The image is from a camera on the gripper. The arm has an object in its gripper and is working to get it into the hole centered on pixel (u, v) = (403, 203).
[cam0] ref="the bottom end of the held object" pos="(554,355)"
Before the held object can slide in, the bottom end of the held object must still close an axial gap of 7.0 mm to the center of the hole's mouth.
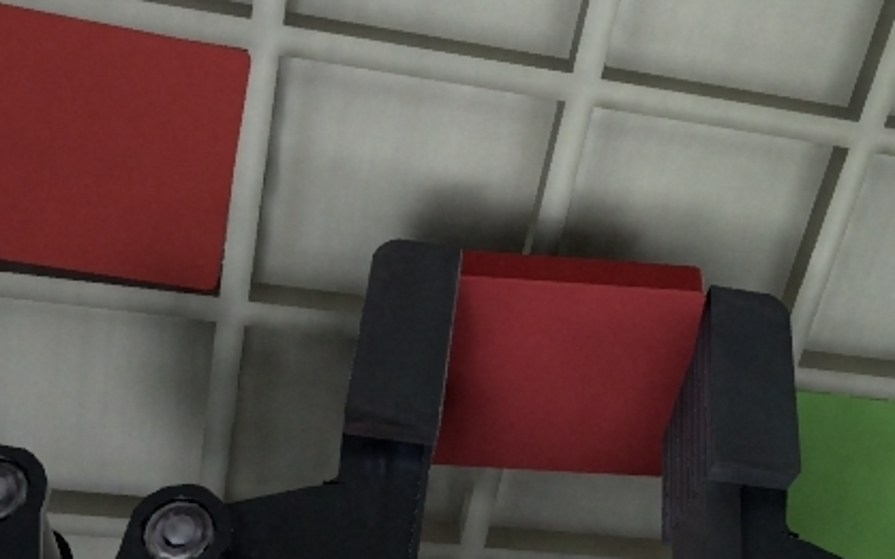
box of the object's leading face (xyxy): [419, 247, 703, 449]
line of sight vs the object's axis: 45.3°
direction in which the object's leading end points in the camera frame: [-0.03, -0.60, 0.80]
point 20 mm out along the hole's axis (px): (401,319)
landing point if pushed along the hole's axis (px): (547,316)

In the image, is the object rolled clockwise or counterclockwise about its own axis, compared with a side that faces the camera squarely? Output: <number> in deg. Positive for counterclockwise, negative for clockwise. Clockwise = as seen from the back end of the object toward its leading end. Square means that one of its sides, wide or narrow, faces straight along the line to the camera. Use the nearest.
-4.5

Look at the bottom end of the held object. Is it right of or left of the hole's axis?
right

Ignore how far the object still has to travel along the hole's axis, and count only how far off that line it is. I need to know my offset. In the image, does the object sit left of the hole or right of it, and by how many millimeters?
Right of it, 13.3 mm

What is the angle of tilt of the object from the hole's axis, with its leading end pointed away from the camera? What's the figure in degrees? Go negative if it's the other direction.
-9.4

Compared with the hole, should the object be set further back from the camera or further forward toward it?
Further forward

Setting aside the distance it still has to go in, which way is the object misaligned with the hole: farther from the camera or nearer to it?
Farther

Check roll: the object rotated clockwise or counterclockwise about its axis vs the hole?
counterclockwise
